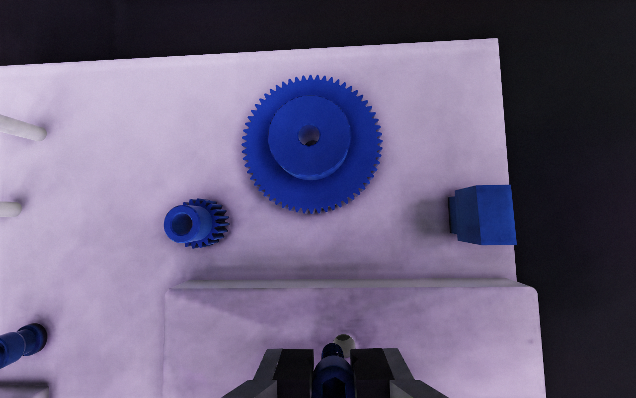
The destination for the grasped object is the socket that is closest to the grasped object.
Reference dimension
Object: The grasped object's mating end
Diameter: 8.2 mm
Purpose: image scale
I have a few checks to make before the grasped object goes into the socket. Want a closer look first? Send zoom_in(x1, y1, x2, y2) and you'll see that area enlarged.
zoom_in(290, 298, 390, 398)
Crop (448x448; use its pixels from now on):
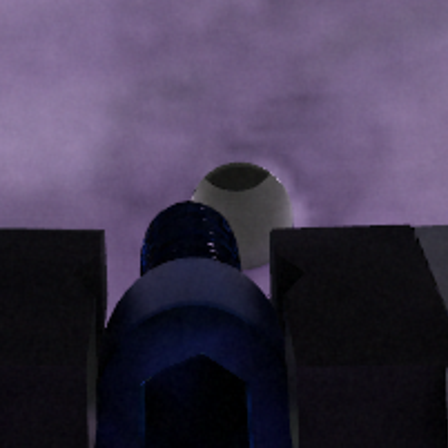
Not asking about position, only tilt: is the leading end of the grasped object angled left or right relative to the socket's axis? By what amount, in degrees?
left, 1°
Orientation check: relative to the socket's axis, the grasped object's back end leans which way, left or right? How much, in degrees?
right, 1°
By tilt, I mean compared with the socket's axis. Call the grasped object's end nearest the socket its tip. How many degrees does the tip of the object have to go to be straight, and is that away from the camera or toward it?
9°, toward the camera
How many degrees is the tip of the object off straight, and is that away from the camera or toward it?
9°, away from the camera
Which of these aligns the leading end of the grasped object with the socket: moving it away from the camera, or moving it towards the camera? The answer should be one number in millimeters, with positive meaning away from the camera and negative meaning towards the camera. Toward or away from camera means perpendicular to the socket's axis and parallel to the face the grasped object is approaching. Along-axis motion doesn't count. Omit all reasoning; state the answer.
0
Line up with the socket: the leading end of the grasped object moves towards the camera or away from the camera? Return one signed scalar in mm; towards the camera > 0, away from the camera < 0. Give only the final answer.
0
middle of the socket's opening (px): (241, 216)
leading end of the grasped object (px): (189, 252)
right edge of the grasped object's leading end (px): (239, 251)
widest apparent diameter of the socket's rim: 106 px
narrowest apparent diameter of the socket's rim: 100 px
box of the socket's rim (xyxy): [190, 164, 292, 268]
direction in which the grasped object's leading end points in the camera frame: [0.05, 0.23, 0.97]
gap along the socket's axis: 5 mm
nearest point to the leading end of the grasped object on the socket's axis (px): (244, 248)
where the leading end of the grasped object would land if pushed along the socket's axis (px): (189, 220)
